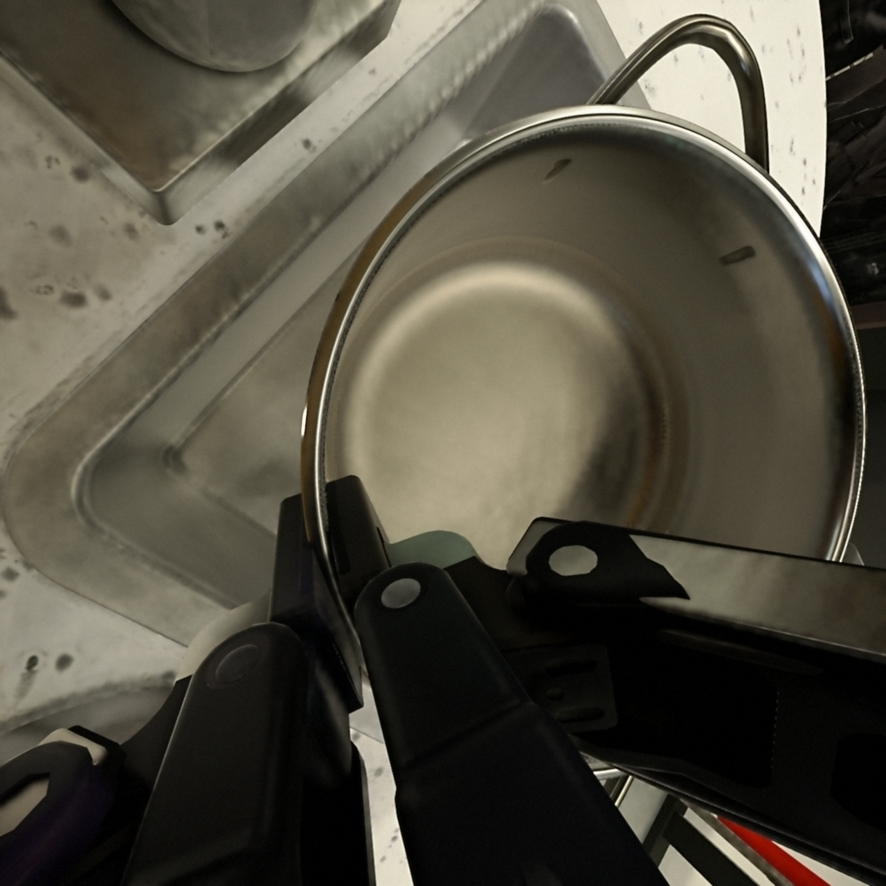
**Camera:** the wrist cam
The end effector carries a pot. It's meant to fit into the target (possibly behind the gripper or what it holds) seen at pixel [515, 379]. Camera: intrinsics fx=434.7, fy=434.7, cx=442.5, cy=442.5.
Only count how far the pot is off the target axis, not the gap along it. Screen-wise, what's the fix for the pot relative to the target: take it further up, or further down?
Take it further up on the screen.

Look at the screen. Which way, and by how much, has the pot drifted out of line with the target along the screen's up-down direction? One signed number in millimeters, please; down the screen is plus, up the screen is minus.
+21.0 mm

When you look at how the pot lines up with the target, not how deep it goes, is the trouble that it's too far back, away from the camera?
No

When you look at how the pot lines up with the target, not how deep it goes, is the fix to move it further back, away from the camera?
Yes

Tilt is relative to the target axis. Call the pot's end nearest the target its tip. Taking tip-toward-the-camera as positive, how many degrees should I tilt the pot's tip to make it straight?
9 degrees

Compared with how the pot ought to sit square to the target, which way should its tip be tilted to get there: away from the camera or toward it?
Toward it
